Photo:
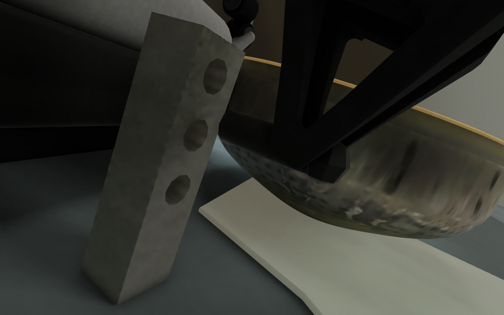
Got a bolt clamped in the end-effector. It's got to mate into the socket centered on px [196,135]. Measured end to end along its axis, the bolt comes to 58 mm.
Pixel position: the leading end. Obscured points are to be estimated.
(228, 125)
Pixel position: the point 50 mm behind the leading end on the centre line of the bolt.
(328, 161)
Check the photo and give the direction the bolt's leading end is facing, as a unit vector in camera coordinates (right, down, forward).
[-0.83, -0.33, 0.45]
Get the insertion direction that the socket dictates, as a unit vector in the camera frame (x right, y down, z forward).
[-0.81, -0.39, 0.43]
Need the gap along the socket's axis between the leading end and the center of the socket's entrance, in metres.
0.0156 m
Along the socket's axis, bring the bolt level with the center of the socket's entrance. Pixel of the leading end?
(204, 115)
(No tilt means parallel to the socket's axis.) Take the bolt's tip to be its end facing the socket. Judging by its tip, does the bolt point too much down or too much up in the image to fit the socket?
down
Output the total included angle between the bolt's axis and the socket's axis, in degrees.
4 degrees
